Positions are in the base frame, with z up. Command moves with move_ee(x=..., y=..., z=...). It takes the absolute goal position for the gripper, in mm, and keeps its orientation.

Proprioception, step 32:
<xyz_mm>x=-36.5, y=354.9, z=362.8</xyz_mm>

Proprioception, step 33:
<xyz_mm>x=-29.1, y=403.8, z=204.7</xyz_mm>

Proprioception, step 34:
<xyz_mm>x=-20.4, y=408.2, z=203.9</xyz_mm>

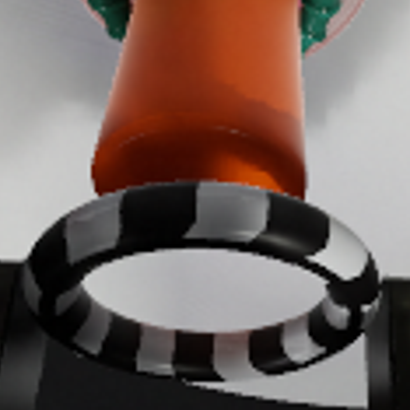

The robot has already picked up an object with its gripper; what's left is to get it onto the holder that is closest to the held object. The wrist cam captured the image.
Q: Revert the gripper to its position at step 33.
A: move_ee(x=-29.1, y=403.8, z=204.7)
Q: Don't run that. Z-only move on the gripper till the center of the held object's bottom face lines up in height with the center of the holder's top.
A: move_ee(x=-20.4, y=408.2, z=190.8)
